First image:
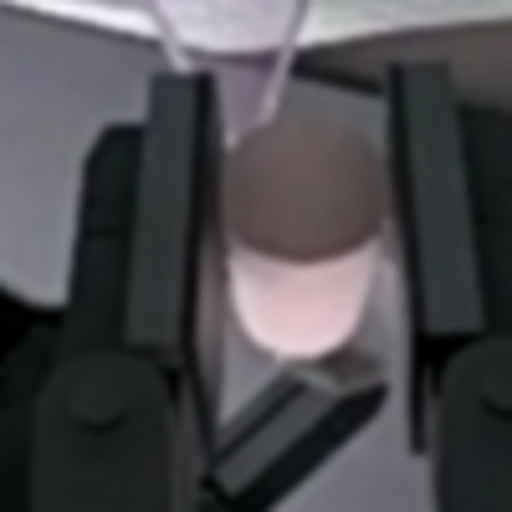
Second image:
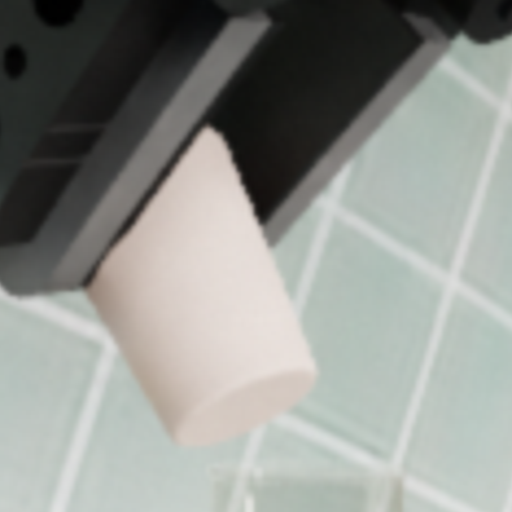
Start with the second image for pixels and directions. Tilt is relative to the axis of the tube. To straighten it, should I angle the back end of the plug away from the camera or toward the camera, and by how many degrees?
Toward the camera, 18.6 degrees
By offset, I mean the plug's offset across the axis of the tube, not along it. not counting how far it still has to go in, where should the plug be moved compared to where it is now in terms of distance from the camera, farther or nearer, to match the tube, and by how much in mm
farther, 3.1 mm
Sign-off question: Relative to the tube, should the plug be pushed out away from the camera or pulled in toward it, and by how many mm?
Out away from the camera, 3.1 mm
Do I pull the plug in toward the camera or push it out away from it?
Push it out away from the camera, 3.1 mm.
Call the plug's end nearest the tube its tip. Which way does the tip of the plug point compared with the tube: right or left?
Right
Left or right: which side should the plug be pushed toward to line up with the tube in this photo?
right
